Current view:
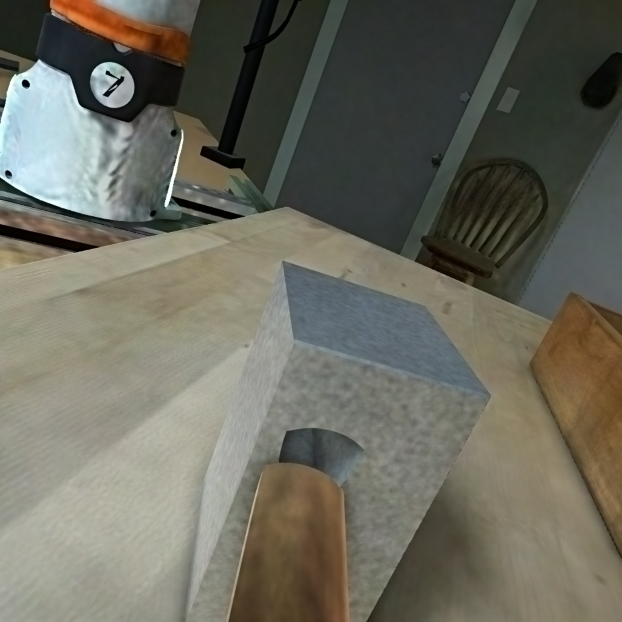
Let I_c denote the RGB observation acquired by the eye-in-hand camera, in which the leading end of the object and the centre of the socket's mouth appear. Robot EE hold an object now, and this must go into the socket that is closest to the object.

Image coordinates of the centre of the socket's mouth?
(316, 463)
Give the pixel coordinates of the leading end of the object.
(293, 498)
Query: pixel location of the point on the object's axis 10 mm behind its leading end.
(288, 548)
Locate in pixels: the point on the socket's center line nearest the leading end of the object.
(323, 512)
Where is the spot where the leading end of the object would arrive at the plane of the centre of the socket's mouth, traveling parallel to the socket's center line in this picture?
(289, 449)
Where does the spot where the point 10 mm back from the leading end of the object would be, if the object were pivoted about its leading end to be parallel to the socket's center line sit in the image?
(298, 549)
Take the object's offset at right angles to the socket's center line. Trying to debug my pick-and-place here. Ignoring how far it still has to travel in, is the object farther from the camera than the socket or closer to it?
Closer
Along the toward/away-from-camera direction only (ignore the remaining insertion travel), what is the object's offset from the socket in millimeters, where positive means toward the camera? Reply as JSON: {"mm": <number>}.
{"mm": 3.8}
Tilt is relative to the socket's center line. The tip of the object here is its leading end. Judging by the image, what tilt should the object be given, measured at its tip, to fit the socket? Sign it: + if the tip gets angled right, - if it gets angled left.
-8°
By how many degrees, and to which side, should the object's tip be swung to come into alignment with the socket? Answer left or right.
8 degrees, left
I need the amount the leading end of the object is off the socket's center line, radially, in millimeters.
5.7 mm
